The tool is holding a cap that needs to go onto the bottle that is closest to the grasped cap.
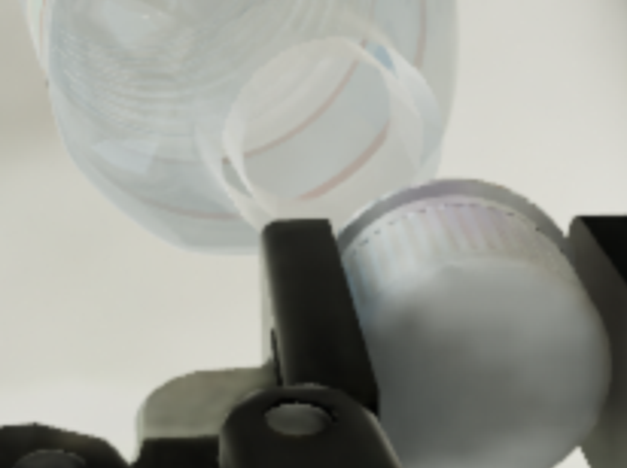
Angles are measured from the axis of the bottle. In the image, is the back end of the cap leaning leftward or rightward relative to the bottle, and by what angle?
Leftward, 7°
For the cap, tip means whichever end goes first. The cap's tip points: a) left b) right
b
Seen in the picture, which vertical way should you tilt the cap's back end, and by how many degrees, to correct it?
Up, 4°
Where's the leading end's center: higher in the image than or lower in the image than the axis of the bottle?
Lower
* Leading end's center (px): (443, 301)
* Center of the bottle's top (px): (333, 147)
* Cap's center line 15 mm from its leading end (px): (473, 374)
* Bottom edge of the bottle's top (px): (330, 236)
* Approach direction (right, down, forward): [-0.14, -0.26, 0.96]
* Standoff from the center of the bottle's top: 33.5 mm
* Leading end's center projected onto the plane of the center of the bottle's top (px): (356, 197)
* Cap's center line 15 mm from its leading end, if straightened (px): (494, 362)
